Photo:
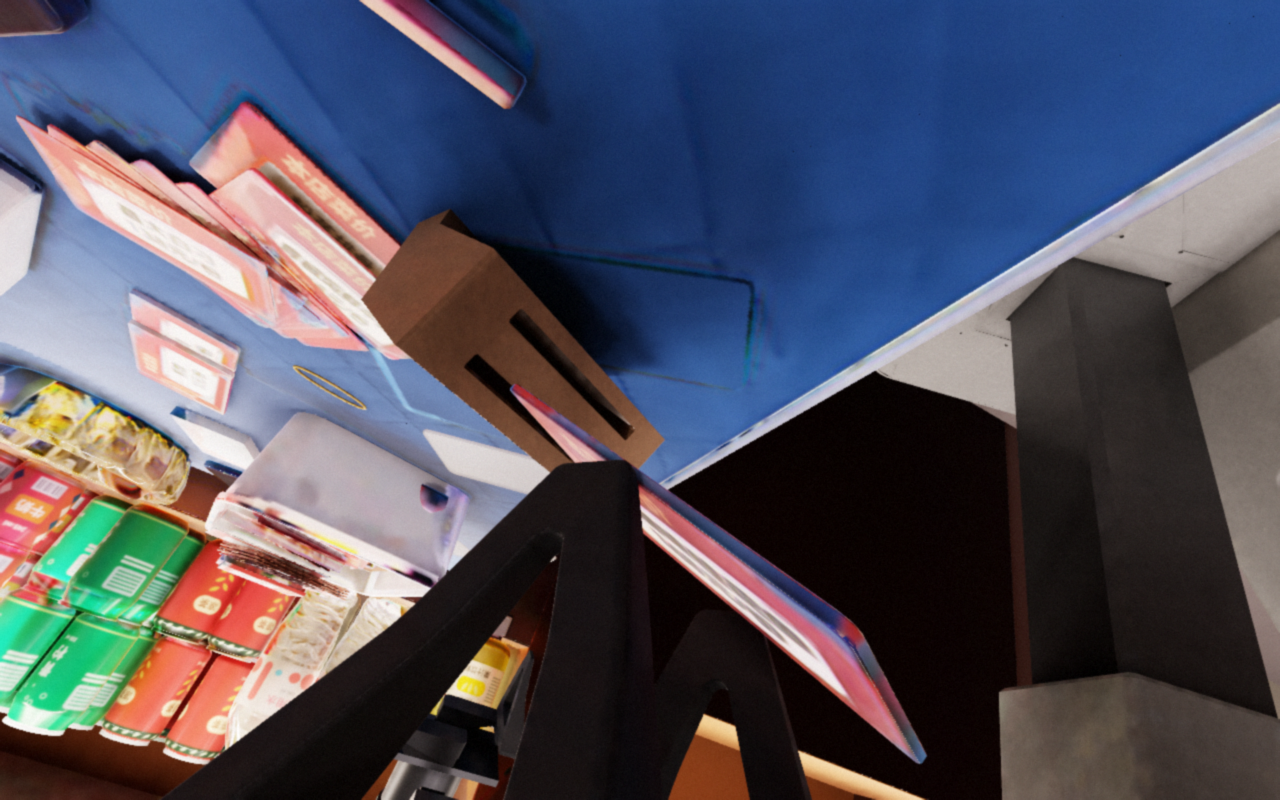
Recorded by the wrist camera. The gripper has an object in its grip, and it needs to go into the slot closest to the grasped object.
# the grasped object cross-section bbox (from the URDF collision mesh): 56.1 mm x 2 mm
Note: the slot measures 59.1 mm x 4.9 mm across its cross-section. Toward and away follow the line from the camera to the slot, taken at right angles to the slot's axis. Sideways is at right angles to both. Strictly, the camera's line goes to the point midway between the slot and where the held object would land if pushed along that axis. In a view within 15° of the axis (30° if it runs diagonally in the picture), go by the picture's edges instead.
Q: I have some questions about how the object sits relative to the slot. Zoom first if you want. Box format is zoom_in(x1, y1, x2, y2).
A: zoom_in(250, 20, 1030, 800)
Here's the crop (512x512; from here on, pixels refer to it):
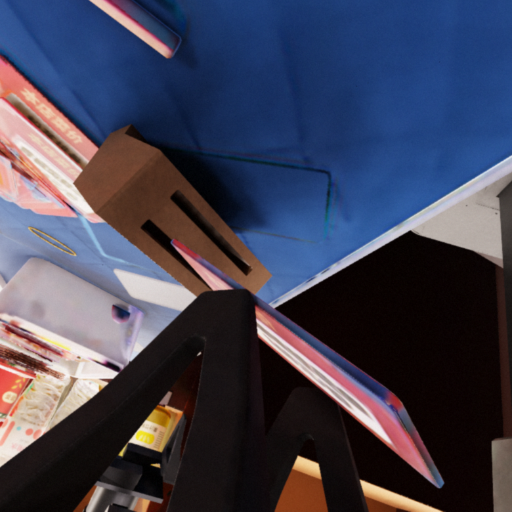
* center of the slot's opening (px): [190, 264]
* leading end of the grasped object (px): [213, 286]
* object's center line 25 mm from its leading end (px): [250, 316]
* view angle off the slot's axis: 34°
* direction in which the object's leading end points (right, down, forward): [-0.58, -0.32, 0.75]
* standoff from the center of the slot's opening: 28.2 mm
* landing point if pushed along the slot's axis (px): [184, 258]

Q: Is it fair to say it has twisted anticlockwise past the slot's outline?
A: No

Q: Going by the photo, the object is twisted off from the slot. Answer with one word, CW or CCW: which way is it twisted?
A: CW

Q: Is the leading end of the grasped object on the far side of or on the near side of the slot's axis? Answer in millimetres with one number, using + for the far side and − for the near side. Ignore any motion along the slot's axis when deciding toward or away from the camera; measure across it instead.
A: -4.4

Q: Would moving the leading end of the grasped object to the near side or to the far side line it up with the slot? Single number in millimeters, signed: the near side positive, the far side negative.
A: -4.4

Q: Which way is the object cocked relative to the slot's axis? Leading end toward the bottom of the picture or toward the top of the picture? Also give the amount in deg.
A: down, 3°

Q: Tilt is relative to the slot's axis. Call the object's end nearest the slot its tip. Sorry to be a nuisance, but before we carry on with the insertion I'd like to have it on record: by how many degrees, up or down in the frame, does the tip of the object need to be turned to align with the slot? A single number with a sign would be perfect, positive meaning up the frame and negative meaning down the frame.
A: +3°
